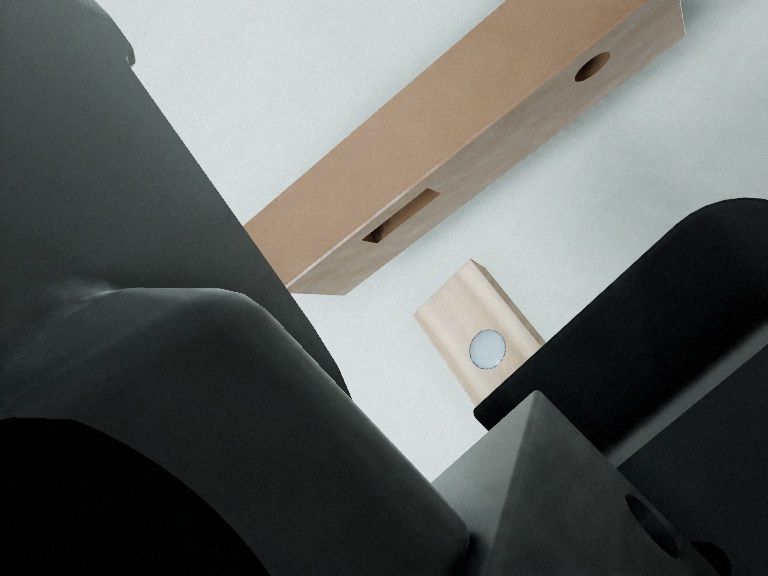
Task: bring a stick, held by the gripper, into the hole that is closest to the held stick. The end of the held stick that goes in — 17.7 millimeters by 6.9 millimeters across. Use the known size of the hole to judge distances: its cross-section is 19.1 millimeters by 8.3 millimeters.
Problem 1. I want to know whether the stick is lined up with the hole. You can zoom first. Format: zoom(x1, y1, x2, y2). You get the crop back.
zoom(270, 130, 560, 420)
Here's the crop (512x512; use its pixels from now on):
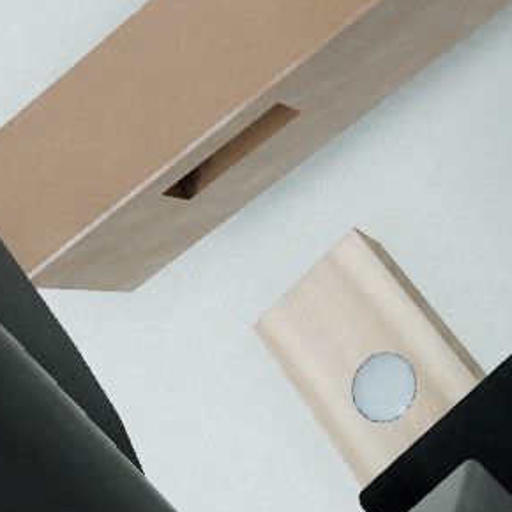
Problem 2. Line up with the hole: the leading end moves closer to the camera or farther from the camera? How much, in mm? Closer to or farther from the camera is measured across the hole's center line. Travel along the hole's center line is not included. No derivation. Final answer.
farther, 2.0 mm
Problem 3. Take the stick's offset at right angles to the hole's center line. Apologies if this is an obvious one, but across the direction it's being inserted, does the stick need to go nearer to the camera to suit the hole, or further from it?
further
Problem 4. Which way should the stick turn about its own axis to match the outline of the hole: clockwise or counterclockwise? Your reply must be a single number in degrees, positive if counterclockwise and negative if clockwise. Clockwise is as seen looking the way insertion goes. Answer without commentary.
0
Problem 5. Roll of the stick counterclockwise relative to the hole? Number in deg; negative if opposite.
0
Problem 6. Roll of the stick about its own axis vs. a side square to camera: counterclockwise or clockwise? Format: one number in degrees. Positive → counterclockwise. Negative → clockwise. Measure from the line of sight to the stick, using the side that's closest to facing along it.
+14
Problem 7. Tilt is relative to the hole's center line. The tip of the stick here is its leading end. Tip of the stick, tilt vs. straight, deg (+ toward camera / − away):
-19°
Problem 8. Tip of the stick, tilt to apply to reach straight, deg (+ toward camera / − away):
19°
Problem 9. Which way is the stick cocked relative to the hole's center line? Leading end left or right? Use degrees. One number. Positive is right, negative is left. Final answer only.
-4
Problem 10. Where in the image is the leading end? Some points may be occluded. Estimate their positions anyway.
[314, 284]
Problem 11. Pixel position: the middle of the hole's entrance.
[231, 153]
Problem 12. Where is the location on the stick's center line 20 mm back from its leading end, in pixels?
[407, 406]
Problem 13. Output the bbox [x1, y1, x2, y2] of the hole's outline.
[160, 102, 302, 200]
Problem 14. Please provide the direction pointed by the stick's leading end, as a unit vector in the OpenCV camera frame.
[-0.47, -0.68, 0.56]
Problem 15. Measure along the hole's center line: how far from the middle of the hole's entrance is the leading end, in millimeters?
20.5 mm
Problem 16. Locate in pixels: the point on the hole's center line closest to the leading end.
[316, 287]
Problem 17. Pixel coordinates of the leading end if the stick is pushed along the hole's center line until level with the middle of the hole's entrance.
[228, 149]
